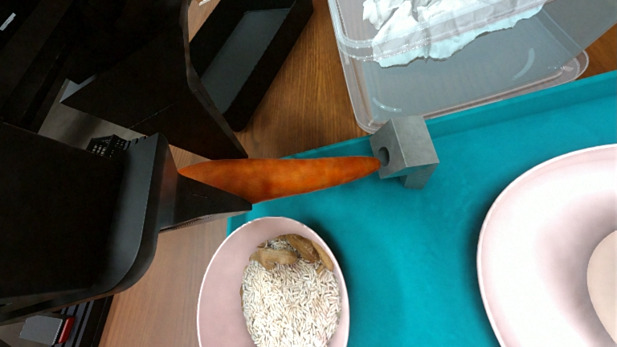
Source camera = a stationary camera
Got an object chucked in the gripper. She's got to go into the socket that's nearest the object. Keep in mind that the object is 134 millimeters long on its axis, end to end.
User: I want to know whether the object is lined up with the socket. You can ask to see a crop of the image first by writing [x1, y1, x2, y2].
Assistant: [310, 100, 410, 200]
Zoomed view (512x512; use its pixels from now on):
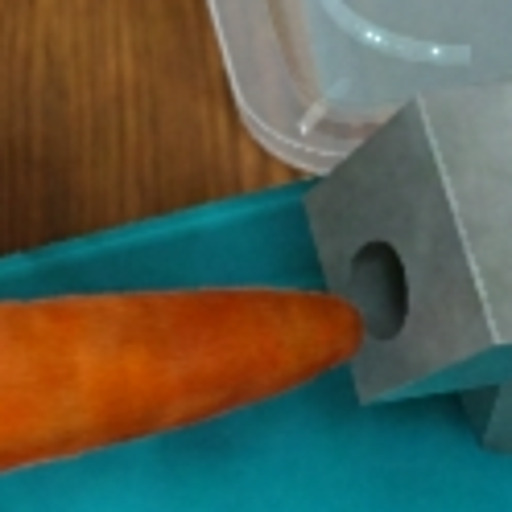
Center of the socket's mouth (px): (378, 290)
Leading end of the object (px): (360, 327)
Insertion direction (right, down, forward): [0.96, -0.13, 0.23]
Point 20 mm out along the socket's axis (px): (243, 307)
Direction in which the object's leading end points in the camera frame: [0.96, -0.13, 0.23]
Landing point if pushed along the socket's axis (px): (370, 325)

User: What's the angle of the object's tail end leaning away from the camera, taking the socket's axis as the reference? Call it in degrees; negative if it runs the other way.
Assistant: 0

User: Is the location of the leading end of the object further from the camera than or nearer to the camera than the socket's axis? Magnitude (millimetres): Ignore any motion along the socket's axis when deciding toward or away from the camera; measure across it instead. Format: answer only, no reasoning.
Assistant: Further, 3 mm

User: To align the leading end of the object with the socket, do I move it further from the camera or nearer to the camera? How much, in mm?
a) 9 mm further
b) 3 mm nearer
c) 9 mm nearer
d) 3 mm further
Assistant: b
